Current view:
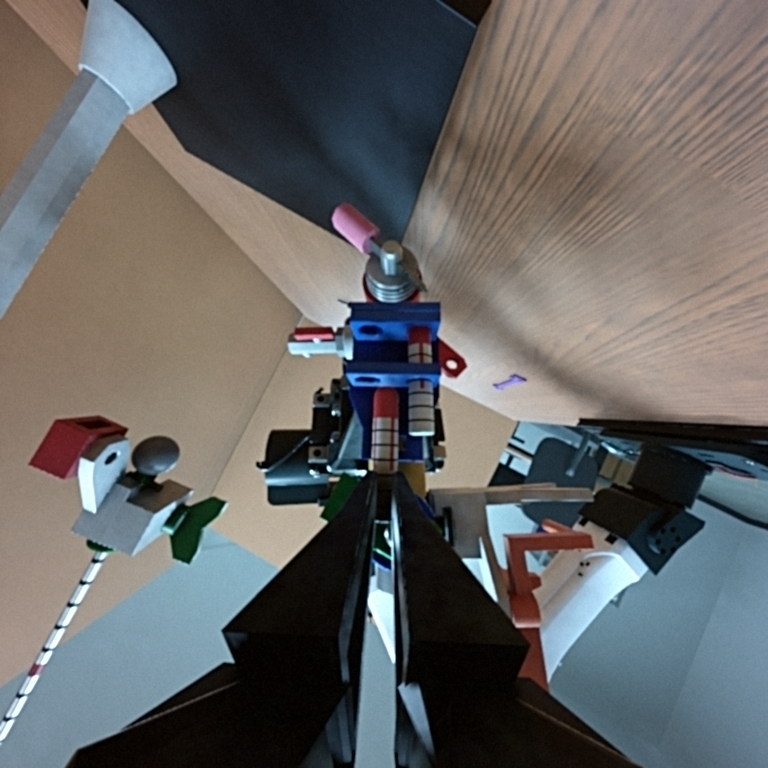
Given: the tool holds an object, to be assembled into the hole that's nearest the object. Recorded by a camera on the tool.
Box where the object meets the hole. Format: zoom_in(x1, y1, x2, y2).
zoom_in(310, 360, 440, 490)
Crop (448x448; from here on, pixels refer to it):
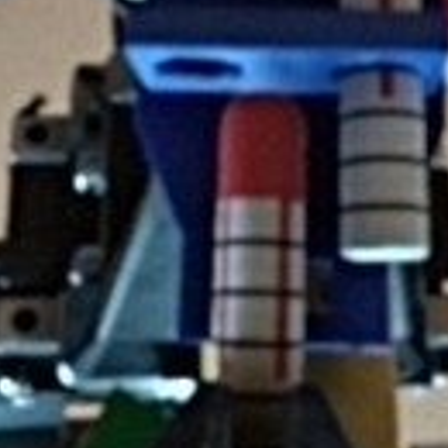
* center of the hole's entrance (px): (200,69)
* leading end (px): (264,96)
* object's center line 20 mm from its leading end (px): (259,280)
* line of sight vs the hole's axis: 75 degrees
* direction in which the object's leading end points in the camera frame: [0.03, -0.97, 0.26]
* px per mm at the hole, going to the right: 8.8
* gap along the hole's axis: 3.6 mm
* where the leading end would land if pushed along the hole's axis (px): (265,65)
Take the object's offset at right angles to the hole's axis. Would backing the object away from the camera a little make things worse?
No
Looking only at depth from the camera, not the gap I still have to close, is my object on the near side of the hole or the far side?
It's on the near side.
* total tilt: 1 degree
